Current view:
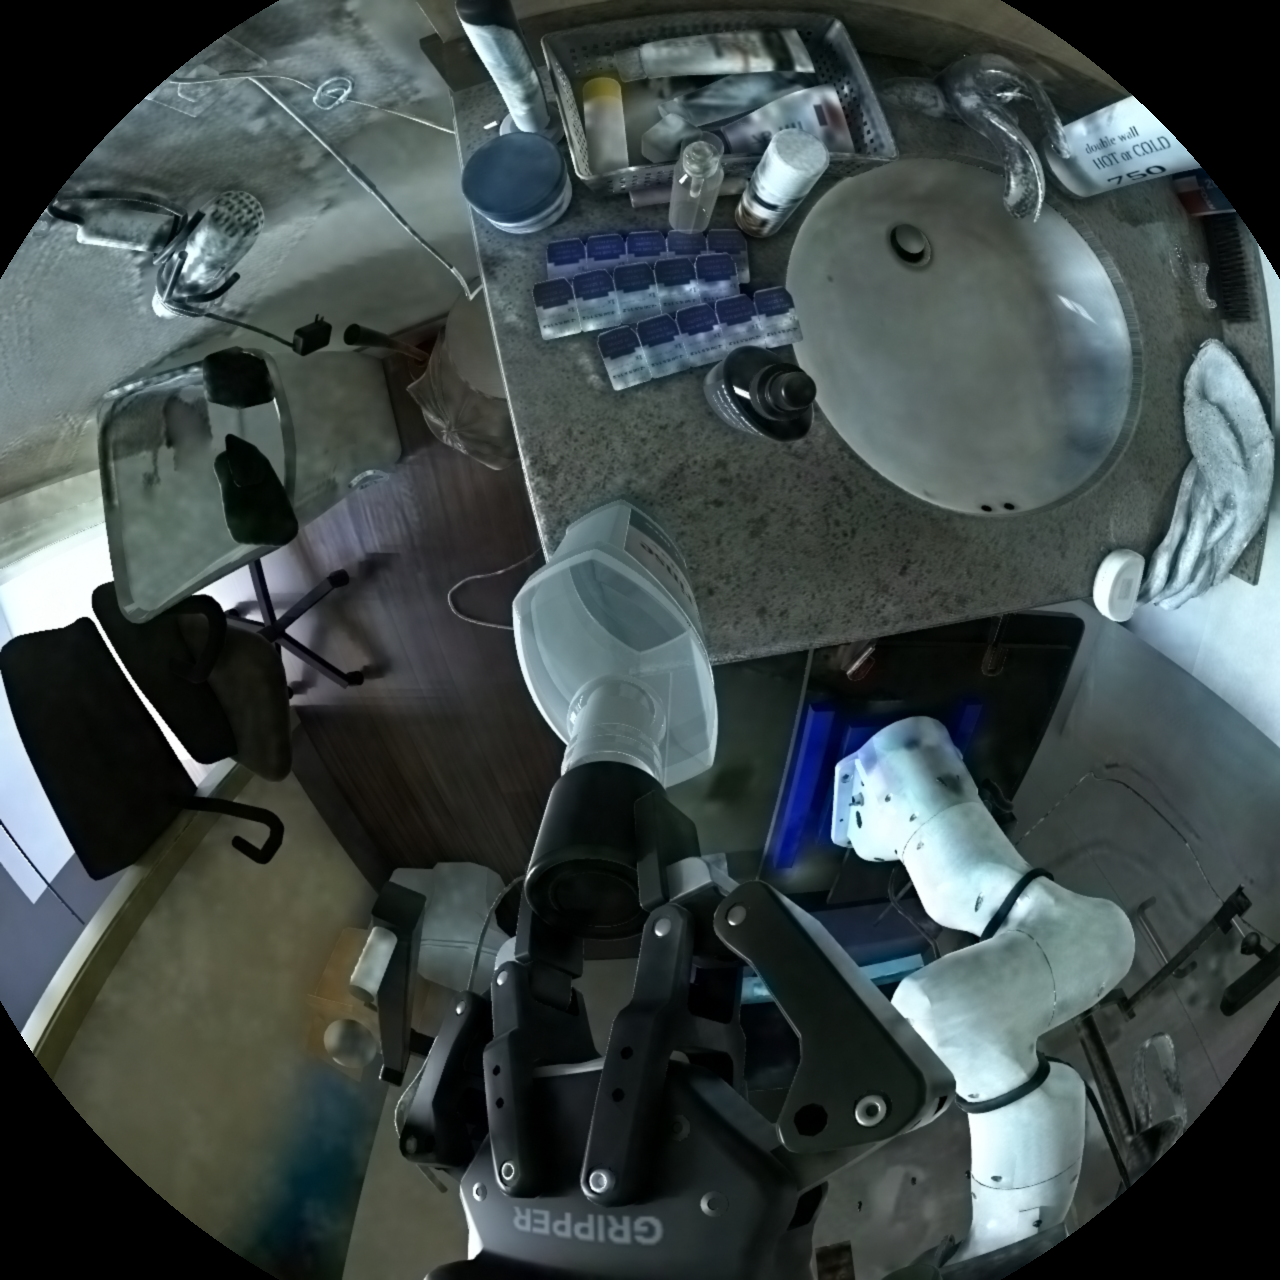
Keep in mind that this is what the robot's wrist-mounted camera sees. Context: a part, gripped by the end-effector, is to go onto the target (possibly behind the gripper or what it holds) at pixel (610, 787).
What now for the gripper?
Swing the part's tail end 4 degrees away from the viewer, pivoting on its leading end. Then slide it straight on.
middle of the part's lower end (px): [609, 809]
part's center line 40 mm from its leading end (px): [596, 900]
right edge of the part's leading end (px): [671, 815]
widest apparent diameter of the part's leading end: 122 px
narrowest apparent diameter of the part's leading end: 91 px
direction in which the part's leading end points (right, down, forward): [0.04, -0.37, 0.93]
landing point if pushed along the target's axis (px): [611, 790]
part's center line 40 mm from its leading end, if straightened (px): [600, 906]
